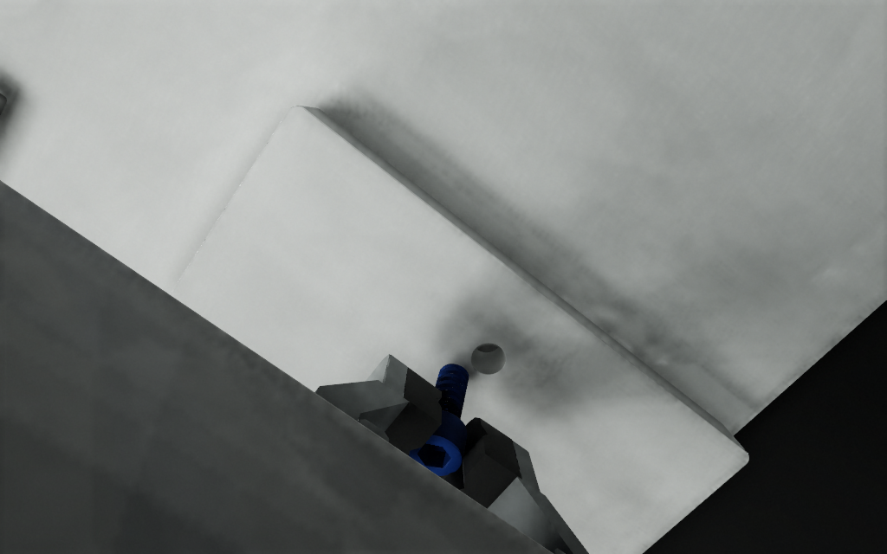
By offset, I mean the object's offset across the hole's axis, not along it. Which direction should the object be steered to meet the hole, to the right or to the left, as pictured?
It should be steered to the right.
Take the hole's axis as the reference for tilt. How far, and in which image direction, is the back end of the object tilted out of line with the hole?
8° to the left
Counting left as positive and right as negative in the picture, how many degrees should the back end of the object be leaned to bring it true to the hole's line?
-8°
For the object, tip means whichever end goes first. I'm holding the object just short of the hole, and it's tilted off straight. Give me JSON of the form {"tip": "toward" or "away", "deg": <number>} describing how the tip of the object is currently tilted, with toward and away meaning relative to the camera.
{"tip": "toward", "deg": 11}
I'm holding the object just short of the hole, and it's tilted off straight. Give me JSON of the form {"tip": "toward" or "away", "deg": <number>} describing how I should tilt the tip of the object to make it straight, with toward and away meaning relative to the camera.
{"tip": "away", "deg": 11}
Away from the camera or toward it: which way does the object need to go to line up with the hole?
toward
